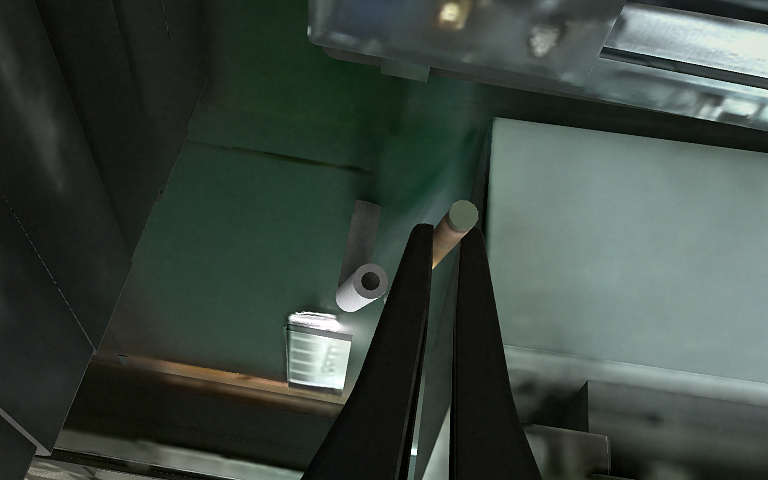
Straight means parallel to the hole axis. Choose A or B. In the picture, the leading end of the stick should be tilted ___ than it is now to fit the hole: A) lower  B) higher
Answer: B
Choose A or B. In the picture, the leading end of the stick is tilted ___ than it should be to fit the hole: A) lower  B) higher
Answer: A
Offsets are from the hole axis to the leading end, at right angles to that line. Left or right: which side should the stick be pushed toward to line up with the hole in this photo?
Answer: left
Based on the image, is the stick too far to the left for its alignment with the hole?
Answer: No
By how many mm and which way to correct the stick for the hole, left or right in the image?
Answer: 4 mm left
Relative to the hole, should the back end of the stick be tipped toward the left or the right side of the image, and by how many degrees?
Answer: Toward the right side, 2.9 degrees
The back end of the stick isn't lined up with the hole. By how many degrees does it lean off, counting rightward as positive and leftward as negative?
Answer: -2.9°
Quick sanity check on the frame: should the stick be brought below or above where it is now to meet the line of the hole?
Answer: Above
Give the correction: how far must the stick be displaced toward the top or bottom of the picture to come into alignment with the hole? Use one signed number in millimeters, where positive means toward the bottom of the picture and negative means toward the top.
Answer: -7 mm
